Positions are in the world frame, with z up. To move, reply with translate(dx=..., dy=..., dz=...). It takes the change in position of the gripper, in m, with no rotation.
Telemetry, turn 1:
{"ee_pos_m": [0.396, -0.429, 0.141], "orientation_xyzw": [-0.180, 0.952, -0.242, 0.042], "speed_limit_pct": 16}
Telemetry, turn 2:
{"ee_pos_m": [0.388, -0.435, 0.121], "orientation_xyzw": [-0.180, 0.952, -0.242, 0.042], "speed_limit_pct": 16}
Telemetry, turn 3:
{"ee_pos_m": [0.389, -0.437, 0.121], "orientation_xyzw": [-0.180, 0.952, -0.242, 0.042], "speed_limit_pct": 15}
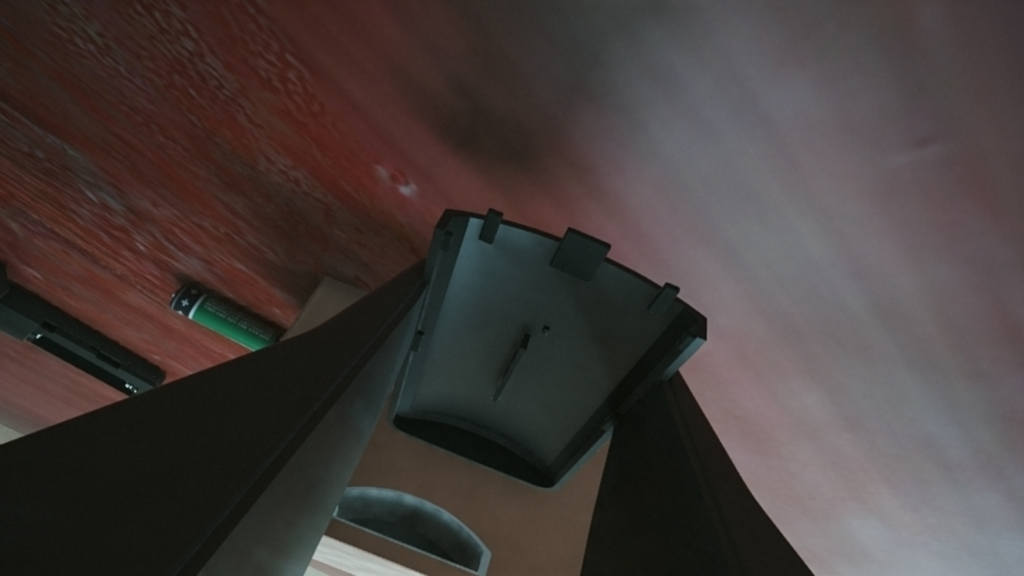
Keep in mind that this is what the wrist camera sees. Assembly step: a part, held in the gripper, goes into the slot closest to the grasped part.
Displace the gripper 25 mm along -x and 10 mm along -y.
translate(dx=-0.025, dy=-0.010, dz=0.000)

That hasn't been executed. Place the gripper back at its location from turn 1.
translate(dx=0.007, dy=0.008, dz=0.020)
